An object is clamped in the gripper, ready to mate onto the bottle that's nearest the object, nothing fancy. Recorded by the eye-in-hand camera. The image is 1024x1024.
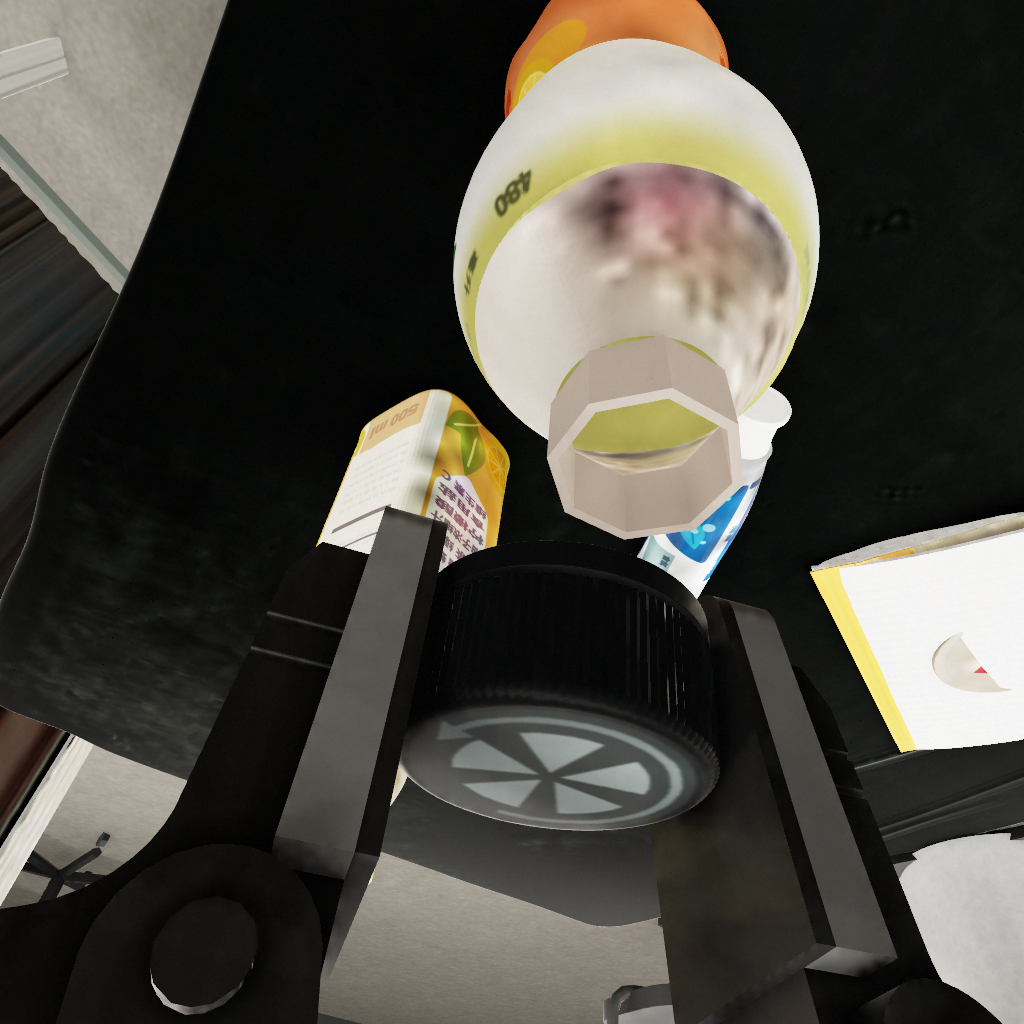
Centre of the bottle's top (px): (646, 471)
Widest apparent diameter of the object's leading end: 290 px
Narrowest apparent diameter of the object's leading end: 160 px
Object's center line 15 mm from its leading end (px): (550, 765)
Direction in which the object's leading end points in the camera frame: [0.11, -0.73, 0.67]
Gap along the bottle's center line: 23.7 mm
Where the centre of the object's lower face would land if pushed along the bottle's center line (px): (566, 490)

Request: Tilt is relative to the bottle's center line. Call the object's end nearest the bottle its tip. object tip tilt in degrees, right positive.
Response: 2

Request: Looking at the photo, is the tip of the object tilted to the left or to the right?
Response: To the right.

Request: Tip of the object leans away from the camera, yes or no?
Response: No

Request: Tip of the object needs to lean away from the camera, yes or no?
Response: Yes

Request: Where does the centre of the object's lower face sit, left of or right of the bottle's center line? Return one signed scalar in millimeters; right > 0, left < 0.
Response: -10.5

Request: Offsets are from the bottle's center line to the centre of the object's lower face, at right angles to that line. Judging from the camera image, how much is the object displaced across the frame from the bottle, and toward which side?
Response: 10.5 mm toward the left

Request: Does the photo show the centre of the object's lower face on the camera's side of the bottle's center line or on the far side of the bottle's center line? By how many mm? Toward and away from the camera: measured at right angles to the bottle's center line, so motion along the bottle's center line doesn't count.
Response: Far side, 3.0 mm

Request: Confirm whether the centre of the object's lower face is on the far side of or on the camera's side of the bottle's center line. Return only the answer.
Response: Far side
